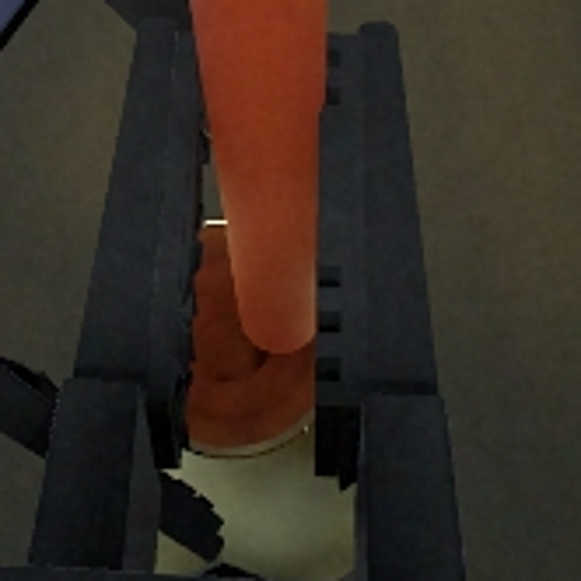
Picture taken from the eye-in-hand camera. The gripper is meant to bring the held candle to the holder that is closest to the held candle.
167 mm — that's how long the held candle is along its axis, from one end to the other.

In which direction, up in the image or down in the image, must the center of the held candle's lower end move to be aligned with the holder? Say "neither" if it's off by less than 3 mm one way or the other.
neither

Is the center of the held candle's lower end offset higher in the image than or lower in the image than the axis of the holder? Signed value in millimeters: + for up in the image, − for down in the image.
1.9

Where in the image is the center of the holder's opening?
(228, 332)

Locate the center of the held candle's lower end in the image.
(279, 314)

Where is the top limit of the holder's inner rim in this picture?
(225, 229)

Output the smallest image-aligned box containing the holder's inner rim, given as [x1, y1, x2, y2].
[124, 230, 333, 442]

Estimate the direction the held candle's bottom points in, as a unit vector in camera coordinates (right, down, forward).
[0.09, 0.47, 0.88]

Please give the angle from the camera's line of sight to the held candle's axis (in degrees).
13

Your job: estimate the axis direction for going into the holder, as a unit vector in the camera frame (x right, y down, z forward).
[0.09, 0.46, 0.88]

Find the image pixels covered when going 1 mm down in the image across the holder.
6.9

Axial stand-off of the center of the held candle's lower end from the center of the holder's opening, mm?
Unclear from nearly end-on: probably 0 to 14 mm. A side view would settle it.

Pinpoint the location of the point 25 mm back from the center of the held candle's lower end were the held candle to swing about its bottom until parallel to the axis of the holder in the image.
(277, 271)

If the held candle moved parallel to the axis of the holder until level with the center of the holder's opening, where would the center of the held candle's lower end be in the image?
(279, 318)
